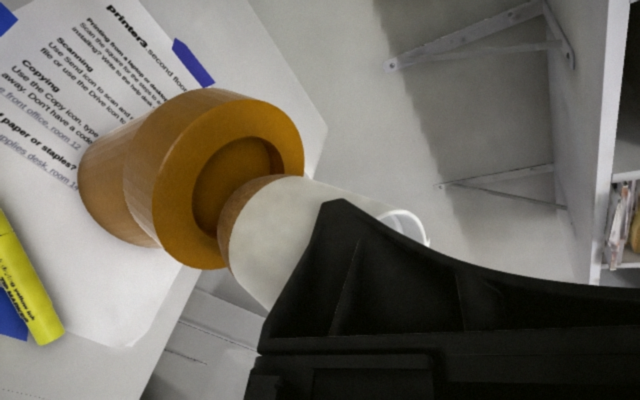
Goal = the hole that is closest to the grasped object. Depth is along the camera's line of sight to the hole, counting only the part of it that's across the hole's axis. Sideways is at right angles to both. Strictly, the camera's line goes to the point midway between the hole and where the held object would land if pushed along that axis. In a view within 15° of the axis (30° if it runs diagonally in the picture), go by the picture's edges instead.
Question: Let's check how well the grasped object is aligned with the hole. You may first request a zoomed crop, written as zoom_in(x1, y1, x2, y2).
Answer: zoom_in(70, 110, 350, 390)
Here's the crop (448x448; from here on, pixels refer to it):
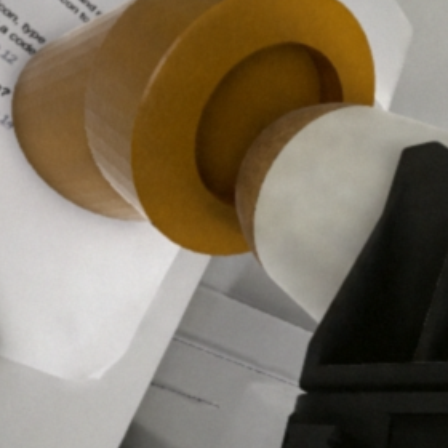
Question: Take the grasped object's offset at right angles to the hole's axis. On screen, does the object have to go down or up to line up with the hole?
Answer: Up
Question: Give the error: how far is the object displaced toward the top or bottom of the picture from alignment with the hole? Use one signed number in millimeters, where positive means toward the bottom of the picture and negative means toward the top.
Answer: +13.3 mm
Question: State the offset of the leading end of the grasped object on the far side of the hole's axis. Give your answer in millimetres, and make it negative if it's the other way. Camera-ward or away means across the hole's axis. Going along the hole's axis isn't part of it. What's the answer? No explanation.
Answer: 16.4
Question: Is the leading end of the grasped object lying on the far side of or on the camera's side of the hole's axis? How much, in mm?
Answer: far side, 16.4 mm
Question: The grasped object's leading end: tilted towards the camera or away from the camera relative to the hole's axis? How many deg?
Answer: away, 12°
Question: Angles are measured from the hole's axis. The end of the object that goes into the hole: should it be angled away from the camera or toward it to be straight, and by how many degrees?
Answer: Toward the camera, 12°
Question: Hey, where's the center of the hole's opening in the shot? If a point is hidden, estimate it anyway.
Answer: (278, 129)
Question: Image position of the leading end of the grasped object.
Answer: (308, 180)
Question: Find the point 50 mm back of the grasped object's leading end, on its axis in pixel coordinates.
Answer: (372, 219)
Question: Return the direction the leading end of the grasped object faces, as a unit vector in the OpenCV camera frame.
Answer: [-0.65, -0.27, 0.71]
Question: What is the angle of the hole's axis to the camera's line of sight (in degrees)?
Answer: 44°
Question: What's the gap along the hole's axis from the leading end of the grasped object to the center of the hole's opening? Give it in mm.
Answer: 19.1 mm
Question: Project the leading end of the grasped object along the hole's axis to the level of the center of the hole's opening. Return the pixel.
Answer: (283, 164)
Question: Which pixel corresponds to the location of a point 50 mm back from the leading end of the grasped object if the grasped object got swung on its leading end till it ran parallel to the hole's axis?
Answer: (384, 229)
